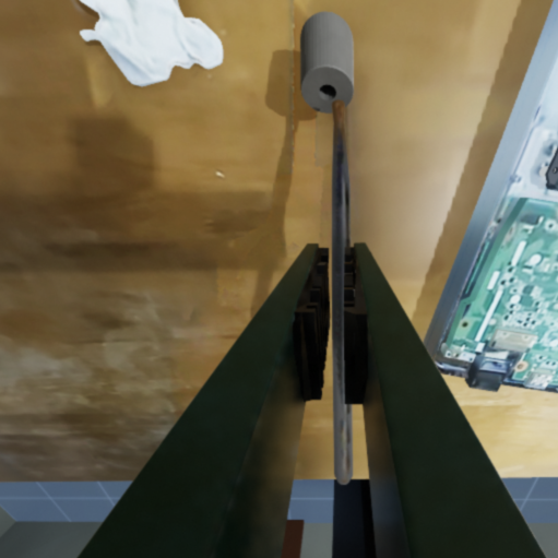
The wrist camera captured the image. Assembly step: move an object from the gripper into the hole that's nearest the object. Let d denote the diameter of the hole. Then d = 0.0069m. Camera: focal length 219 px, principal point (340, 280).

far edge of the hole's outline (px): (327, 100)
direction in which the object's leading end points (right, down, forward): [-0.01, -1.00, 0.01]
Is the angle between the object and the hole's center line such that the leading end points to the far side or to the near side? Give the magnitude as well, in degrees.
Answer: near side, 1.3 deg
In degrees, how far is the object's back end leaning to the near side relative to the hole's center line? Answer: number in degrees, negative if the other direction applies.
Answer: -1.3
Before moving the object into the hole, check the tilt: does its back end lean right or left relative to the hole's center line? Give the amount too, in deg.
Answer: right, 0.1 deg
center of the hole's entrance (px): (327, 92)
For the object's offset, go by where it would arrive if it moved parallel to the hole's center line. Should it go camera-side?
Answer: No.
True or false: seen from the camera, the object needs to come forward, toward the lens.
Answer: False
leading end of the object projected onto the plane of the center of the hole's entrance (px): (338, 87)
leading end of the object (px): (338, 105)
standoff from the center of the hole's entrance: 7 mm
